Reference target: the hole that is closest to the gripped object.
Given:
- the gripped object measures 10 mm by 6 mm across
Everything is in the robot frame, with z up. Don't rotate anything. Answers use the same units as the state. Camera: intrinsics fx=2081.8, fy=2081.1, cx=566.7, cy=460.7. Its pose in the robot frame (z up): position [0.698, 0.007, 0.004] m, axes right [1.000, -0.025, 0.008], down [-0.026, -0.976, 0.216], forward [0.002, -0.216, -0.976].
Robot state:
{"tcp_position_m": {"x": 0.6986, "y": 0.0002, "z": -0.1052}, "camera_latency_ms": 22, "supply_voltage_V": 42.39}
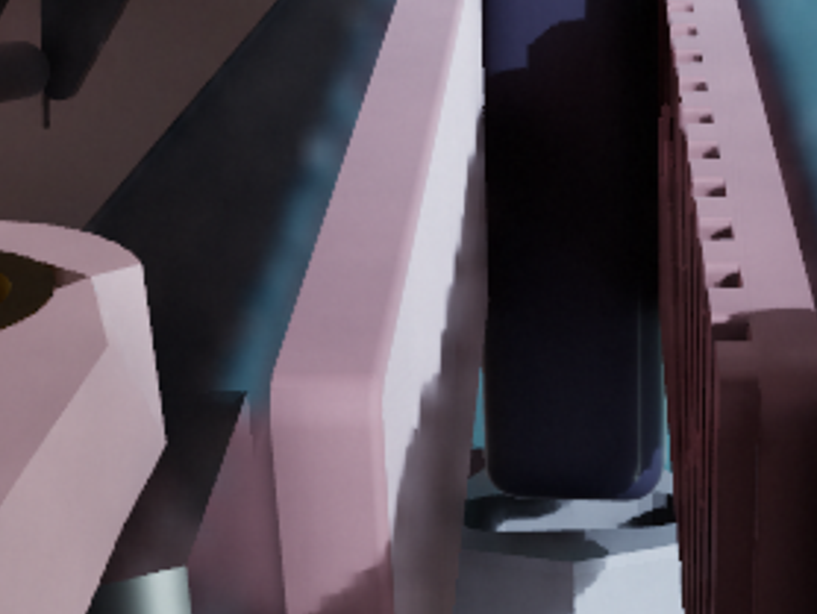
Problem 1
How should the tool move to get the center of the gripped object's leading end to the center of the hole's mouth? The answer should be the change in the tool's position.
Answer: {"x": -0.0003, "y": -0.0016, "z": -0.0023}
